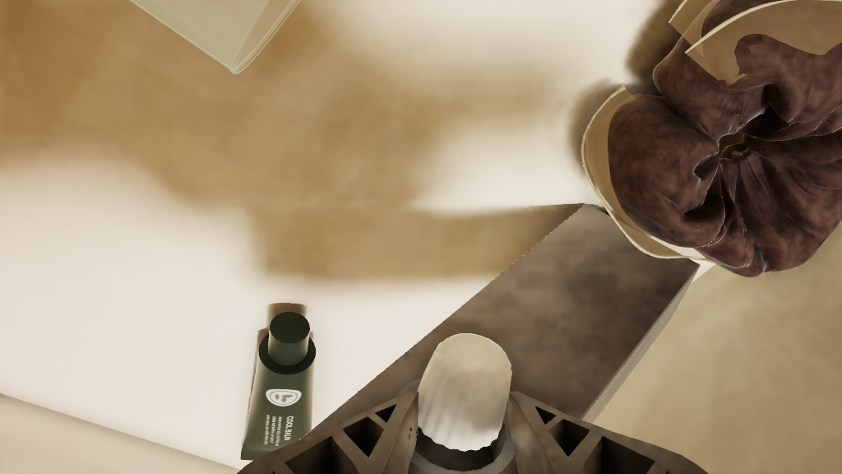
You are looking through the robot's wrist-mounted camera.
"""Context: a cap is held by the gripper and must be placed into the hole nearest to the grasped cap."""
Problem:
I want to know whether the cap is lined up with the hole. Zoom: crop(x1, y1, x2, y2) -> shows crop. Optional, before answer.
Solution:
crop(360, 280, 540, 460)
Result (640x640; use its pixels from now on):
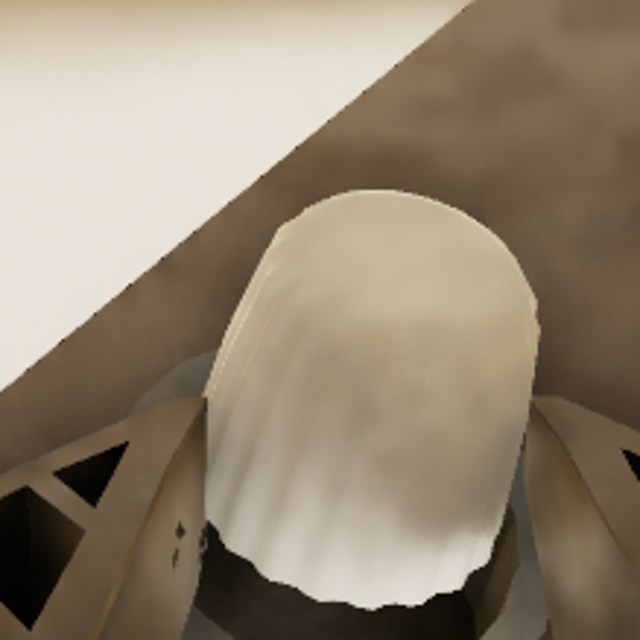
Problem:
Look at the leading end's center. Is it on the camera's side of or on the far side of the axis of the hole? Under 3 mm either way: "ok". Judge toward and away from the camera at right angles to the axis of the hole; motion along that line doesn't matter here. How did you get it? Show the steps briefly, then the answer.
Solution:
Leading end at [343, 481], hole at [334, 513]
Gap along the axis ≈ 3.1 mm
Pushed straight in, it lands at [330, 521]
Its miss has a component of 8.3 px towards the camera
Scale that way ≈ 16.28 px/mm
Offset = 8.3 / 16.28 = 0.5 mm
Answer: ok
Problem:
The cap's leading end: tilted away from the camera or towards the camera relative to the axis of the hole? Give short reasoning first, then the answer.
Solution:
If it were straight, the cap would be seen about 40° from end-on
It's seen about 46° from end-on
Its tail end leans 46 - 40 = 6° away from the camera, so its leading end points towards the camera
Answer: towards
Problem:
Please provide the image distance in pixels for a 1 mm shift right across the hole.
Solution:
20.7
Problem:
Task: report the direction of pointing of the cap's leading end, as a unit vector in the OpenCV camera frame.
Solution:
[-0.19, 0.84, 0.51]
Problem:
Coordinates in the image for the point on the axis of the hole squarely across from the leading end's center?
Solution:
[348, 474]
